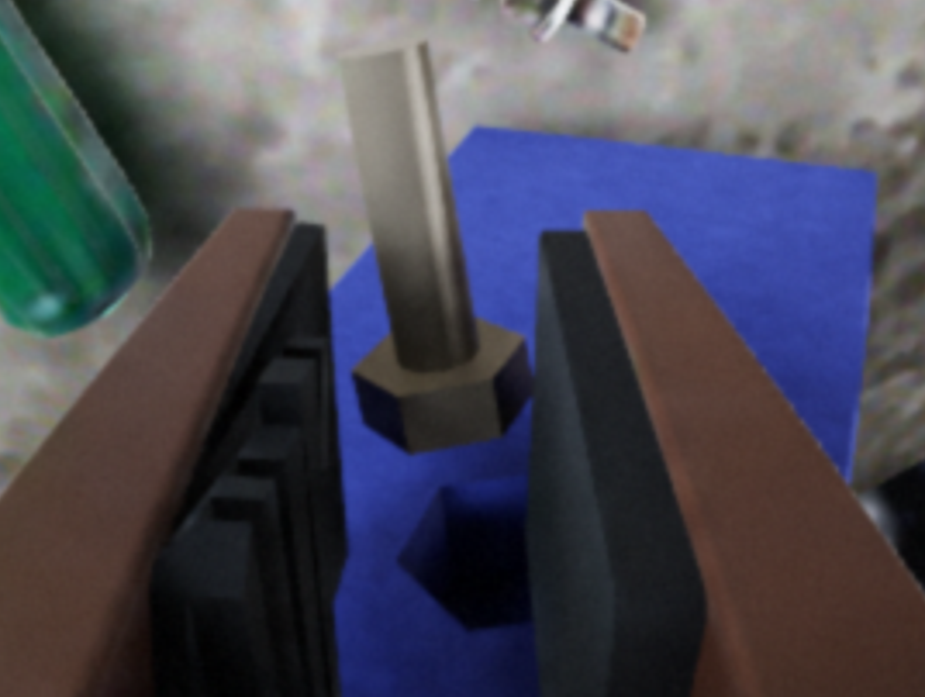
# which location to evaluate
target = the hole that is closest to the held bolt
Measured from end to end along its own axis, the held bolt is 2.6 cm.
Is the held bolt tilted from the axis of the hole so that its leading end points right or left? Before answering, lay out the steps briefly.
Leading end at (449, 409)
20 mm back along its center line: (397, 138)
If it were straight, that would be at (421, 159)
The difference has a component of 24.6 px left
At about 16.01 px/mm, that's 24.6 / 16.01 = 1.5 mm
Its rear end leans asin(1.5 / 20) = 4° that way, so its leading end points right
=> right
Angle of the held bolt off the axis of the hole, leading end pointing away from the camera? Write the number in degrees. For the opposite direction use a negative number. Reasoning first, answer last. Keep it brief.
If it were straight, the held bolt would be seen about 49° from end-on
It's seen about 62° from end-on
Its rear end leans 62 - 49 = 13° farther from the camera, so its leading end points closer to the camera
=> -13
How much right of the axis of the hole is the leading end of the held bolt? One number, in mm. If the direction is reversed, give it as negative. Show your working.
Leading end at (449, 409), hole at (510, 546)
Gap along the axis ≈ 15.7 mm
Pushed straight in, it lands at (465, 550)
Its miss has a component of 45.3 px left
Scale that way ≈ 12.32 px/mm
Offset = 45.3 / 12.32 = 3.7 mm
=> -3.7
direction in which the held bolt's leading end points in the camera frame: [0.16, 0.95, 0.27]
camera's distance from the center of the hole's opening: 8.2 cm
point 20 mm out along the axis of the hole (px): (497, 357)
